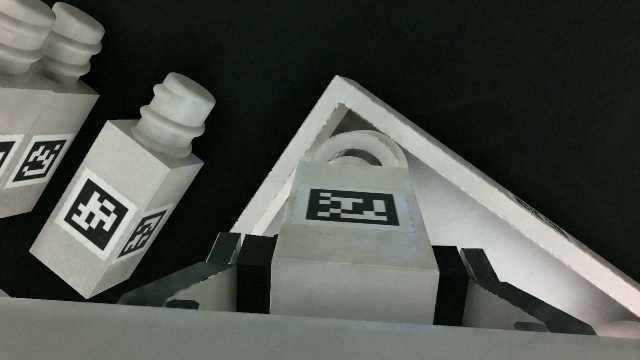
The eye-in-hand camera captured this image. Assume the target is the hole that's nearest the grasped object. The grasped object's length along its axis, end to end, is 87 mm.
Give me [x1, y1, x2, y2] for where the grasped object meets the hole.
[190, 110, 420, 340]
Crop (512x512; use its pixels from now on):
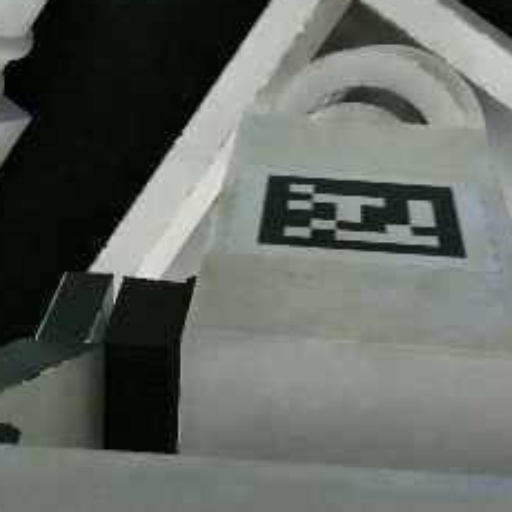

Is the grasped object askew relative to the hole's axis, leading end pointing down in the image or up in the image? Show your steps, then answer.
Leading end at x=352, y=167
50 mm back along its center line: x=353, y=314
If it were straight, that would be at x=271, y=219
The difference has a component of 95.0 px down in the image
At about 9.05 px/mm, that's 95.0 / 9.05 = 10.5 mm
Its back end leans asin(10.5 / 50) = 12° that way, so its leading end points up in the image
So: Up

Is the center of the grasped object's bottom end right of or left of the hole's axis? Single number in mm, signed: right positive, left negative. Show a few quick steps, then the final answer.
Leading end at x=352, y=167, hole at x=369, y=165
Gap along the axis ≈ 4.8 mm
Pushed straight in, it lands at x=358, y=163
Its miss has a component of 10.8 px left
Scale that way ≈ 6.68 px/mm
Offset = 10.8 / 6.68 = 1.6 mm
So: -1.6

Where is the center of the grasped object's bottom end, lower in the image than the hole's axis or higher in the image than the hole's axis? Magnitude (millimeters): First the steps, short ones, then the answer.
Leading end at x=352, y=167, hole at x=369, y=165
Gap along the axis ≈ 4.8 mm
Pushed straight in, it lands at x=358, y=163
Its miss has a component of 1.5 px up in the image
Scale that way ≈ 6.72 px/mm
Offset = 1.5 / 6.72 = 0.2 mm
So: Higher, 0.2 mm

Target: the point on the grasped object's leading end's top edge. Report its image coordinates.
x=353, y=100

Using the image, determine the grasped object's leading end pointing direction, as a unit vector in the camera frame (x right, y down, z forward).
[0.04, -0.31, 0.95]

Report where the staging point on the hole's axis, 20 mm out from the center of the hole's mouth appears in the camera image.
x=344, y=182
